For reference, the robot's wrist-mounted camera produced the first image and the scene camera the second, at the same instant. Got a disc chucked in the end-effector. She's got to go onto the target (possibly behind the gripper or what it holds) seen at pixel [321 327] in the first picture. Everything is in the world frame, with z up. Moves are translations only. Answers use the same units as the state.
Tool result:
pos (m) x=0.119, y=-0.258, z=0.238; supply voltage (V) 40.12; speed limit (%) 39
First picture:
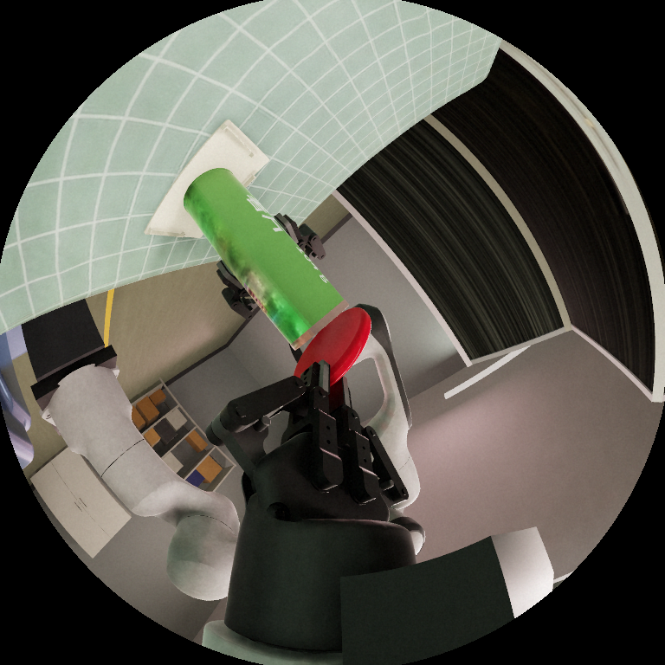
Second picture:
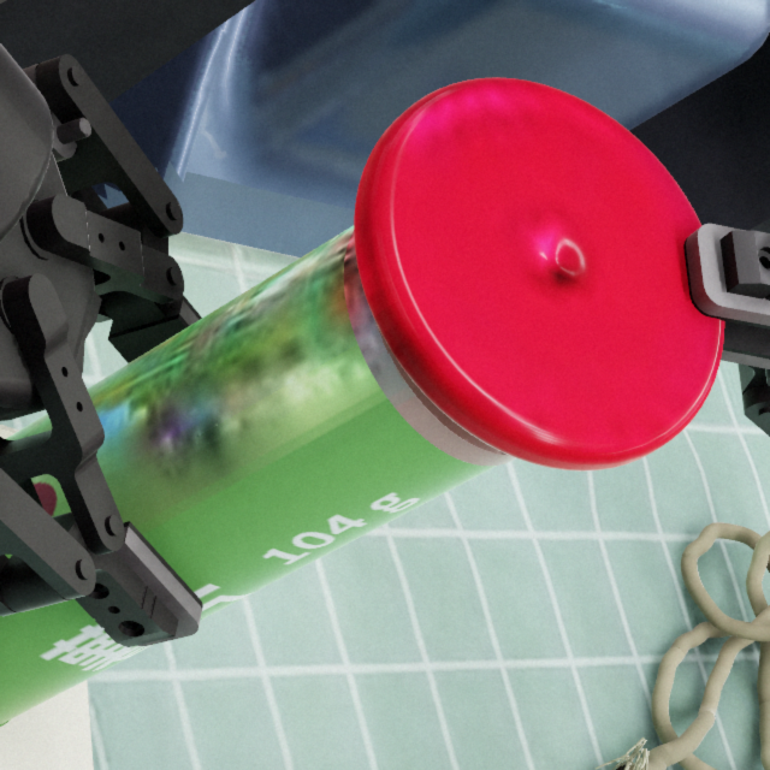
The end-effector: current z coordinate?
0.238 m
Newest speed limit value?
39%
